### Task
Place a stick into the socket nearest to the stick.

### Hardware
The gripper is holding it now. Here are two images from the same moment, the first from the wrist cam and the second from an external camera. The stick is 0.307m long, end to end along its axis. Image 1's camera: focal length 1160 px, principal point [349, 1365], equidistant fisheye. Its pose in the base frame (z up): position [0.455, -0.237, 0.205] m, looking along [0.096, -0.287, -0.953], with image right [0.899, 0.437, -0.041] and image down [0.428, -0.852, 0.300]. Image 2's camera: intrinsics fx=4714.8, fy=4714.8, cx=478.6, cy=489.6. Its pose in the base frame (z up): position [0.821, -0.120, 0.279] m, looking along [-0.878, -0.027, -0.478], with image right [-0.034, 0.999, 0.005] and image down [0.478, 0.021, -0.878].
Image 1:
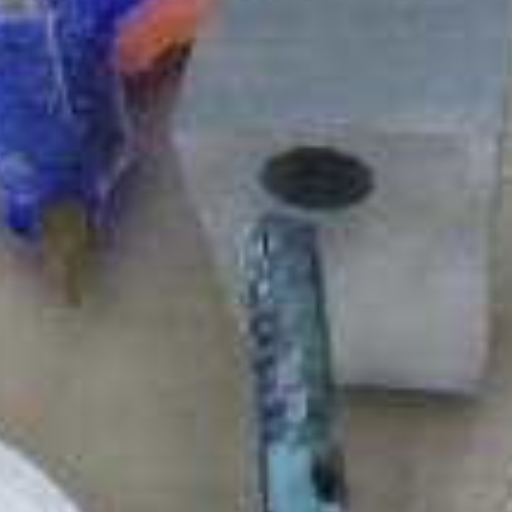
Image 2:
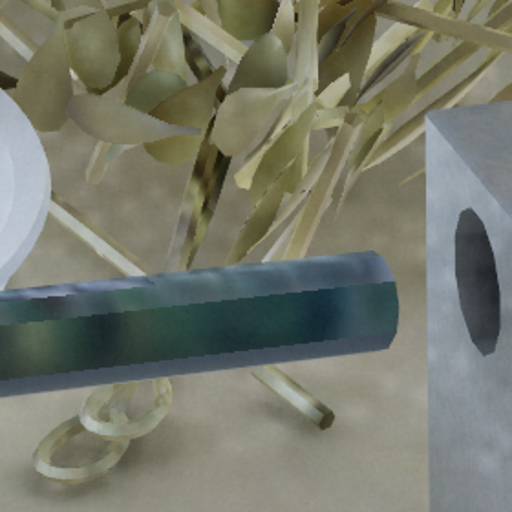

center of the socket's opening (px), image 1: [317, 179]
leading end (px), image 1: [279, 237]
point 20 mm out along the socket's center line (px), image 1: [299, 282]
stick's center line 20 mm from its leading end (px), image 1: [289, 334]
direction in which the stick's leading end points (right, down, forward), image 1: [-0.08, -0.98, -0.18]
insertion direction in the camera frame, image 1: [0.10, -0.95, -0.30]
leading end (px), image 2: [374, 301]
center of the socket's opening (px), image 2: [477, 281]
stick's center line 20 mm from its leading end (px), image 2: [197, 321]
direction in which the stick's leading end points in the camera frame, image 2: [0.87, -0.12, 0.48]
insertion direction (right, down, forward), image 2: [0.95, -0.14, 0.27]
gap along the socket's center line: 10 mm
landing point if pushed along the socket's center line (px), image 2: [464, 288]
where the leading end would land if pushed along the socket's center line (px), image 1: [288, 190]

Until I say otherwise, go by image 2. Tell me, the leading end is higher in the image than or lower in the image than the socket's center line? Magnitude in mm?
lower, 1 mm

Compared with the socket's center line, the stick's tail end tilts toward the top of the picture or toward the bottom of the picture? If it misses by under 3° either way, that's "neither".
neither

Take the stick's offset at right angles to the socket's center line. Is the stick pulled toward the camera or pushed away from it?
pushed

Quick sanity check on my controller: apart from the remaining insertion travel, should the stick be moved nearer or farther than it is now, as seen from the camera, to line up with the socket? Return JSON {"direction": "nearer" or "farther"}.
{"direction": "nearer"}

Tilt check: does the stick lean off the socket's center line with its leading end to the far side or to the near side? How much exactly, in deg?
far side, 12.9°

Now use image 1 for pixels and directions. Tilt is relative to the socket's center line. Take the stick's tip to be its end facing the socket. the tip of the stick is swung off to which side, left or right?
left

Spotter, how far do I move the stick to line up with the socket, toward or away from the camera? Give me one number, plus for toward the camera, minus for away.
+3 mm

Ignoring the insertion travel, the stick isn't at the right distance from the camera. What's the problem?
It's too far from the camera.
